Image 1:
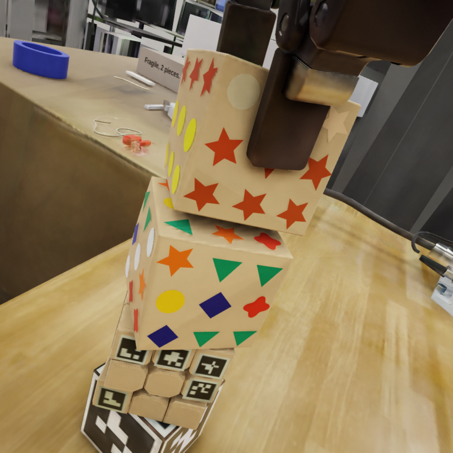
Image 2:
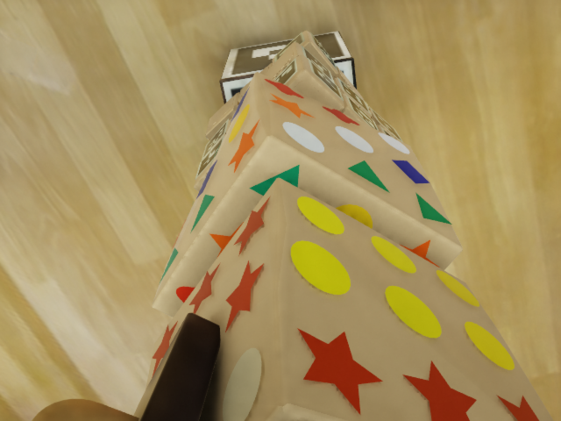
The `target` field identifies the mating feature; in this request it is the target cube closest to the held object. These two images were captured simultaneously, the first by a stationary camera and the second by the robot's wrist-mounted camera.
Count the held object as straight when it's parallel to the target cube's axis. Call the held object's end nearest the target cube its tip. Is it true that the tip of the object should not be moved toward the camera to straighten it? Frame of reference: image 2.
Yes
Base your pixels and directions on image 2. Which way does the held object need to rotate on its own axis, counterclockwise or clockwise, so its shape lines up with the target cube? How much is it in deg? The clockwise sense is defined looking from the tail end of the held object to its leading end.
1° counterclockwise
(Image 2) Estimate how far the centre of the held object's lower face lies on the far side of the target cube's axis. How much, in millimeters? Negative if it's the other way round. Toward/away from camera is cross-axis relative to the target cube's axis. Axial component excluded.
5
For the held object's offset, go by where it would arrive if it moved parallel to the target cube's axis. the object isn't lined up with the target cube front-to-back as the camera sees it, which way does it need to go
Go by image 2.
forward, toward the camera
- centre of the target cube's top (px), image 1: (217, 211)
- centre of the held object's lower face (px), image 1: (226, 199)
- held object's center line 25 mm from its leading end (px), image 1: (244, 147)
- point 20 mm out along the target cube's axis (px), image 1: (231, 170)
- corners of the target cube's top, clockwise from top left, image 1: (152, 173), (256, 196), (295, 256), (159, 234)
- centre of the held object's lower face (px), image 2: (308, 311)
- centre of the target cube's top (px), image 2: (303, 282)
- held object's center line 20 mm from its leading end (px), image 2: (319, 375)
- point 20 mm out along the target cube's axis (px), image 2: (307, 338)
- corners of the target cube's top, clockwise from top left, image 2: (265, 133), (466, 252), (330, 394), (149, 310)
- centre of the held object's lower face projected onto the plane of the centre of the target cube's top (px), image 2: (307, 299)
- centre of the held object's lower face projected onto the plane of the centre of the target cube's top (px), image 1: (223, 208)
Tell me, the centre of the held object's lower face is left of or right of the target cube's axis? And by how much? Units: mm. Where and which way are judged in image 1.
2 mm right
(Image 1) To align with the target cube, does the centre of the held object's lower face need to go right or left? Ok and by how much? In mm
2 mm left
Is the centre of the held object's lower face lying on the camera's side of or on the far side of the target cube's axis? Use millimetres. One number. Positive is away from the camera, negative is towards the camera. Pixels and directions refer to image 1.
5
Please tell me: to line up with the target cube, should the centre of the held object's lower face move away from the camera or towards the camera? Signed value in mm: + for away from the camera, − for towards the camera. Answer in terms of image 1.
-5
